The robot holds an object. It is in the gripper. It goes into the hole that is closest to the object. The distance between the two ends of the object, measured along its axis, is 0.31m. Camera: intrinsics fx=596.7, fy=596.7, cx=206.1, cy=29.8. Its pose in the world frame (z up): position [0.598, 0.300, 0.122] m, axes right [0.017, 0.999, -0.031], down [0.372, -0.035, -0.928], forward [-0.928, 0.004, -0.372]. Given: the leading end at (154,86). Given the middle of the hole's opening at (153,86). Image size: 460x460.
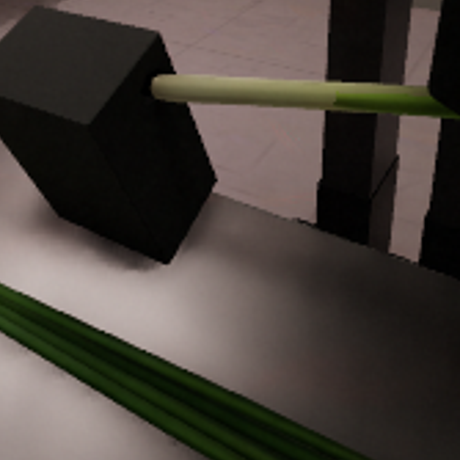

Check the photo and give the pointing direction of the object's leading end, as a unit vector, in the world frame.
[-0.52, -0.83, -0.19]
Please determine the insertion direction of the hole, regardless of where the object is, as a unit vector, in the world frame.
[-0.54, -0.84, 0.00]
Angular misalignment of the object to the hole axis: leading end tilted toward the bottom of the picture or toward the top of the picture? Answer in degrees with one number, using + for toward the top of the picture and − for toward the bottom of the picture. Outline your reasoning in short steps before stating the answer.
Leading end at (154,86)
50 mm back along its center line: (356,97)
If it were straight, that would be at (357,141)
The difference has a component of 41.8 px toward the top of the picture
At about 5.11 px/mm, that's 41.8 / 5.11 = 8.2 mm
Its tail end leans asin(8.2 / 50) = 9° that way, so its leading end points toward the bottom of the picture
=> -9
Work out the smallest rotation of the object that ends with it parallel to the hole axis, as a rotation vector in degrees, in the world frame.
[-9, 6, -1]
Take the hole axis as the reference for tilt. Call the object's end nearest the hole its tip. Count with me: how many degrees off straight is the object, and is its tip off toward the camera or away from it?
5 degrees, away from the camera.
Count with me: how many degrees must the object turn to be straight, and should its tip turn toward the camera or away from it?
5 degrees, toward the camera.
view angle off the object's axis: 52°
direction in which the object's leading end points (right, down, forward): [-0.84, 0.01, 0.55]
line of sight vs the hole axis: 56°
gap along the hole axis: 0.2 mm
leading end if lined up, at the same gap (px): (153,86)
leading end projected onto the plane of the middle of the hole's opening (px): (153,86)
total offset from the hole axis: 0.1 mm
